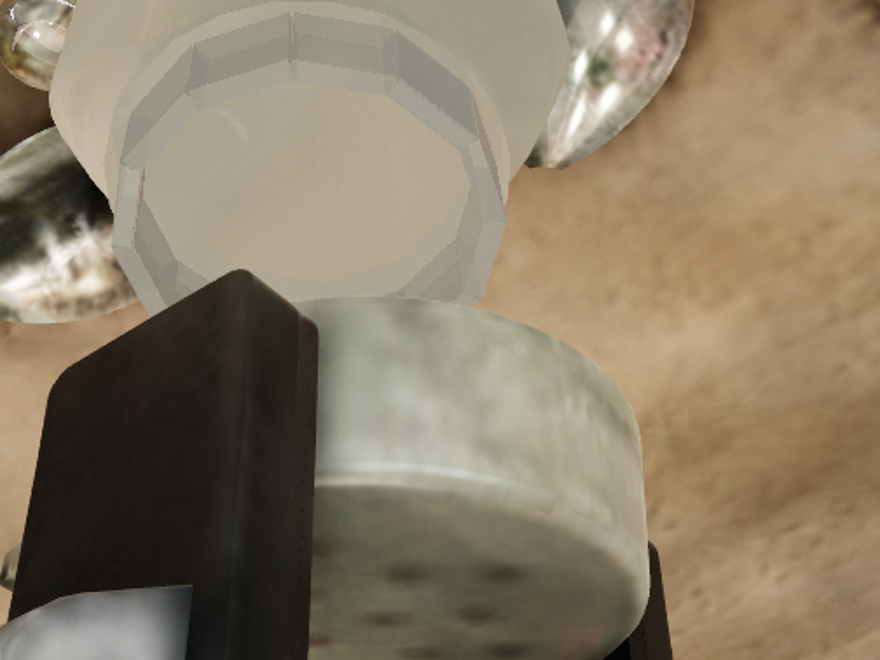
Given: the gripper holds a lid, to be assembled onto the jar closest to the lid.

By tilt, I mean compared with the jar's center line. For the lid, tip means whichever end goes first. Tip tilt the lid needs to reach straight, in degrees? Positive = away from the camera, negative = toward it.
+15°
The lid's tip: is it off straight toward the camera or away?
Toward, by 15°.
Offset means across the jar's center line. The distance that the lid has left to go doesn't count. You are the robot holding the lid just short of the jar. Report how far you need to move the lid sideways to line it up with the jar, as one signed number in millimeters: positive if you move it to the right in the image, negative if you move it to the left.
-6.3 mm
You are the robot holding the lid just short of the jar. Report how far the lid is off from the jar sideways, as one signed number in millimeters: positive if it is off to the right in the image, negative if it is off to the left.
+6.3 mm
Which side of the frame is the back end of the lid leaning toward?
Left
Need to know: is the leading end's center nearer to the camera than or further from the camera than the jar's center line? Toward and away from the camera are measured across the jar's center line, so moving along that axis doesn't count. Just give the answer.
further
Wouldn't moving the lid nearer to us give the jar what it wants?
Yes
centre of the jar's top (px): [309, 234]
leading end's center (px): [388, 435]
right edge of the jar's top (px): [505, 229]
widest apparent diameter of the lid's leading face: 502 px
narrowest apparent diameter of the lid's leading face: 257 px
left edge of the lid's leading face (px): [139, 424]
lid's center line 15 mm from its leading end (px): [379, 605]
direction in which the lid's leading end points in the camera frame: [0.04, -0.79, 0.61]
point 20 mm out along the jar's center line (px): [308, 383]
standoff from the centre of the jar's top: 19.0 mm
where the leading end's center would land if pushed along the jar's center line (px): [380, 292]
